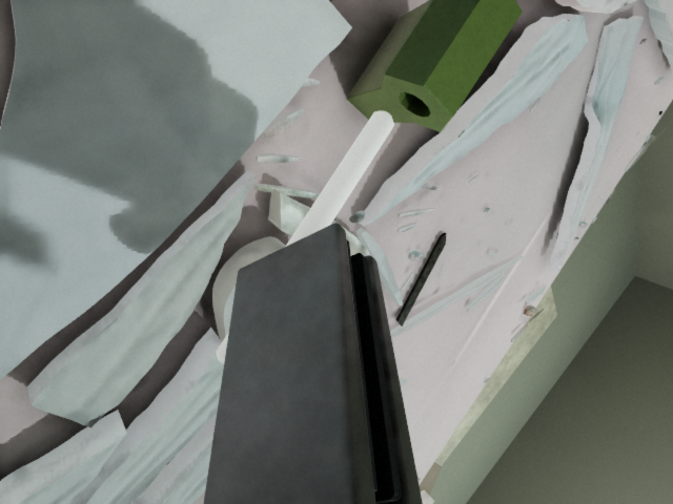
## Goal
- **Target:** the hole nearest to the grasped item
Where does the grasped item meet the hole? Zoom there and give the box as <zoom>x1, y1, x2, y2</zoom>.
<zoom>290, 10, 490, 210</zoom>
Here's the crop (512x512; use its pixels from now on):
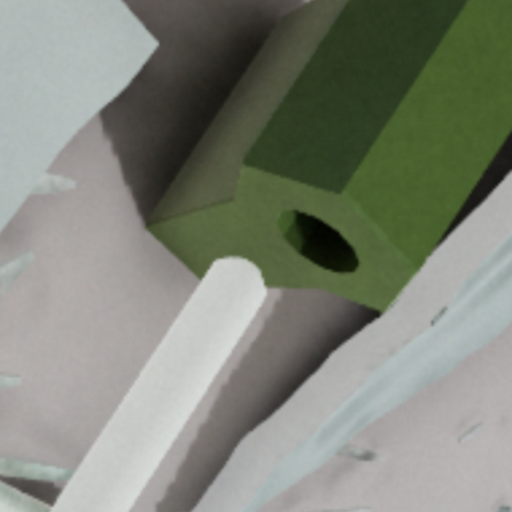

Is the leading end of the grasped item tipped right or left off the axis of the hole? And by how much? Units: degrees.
0°

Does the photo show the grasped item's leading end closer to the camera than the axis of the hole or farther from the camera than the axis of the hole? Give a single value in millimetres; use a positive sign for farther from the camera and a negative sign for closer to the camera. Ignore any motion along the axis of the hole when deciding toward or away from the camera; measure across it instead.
-0.2

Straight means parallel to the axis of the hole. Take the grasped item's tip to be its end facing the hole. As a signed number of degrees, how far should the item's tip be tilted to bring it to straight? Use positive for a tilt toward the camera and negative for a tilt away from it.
+10°

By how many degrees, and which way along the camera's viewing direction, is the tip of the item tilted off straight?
10° away from the camera

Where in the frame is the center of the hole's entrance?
[317, 242]

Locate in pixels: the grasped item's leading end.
[246, 270]

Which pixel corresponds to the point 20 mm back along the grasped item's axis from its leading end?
[152, 414]

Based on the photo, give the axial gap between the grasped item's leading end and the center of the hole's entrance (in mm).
7.1

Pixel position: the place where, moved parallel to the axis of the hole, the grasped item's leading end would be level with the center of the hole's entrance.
[281, 216]

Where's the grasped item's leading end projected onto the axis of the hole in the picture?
[282, 295]

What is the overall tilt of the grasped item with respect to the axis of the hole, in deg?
10
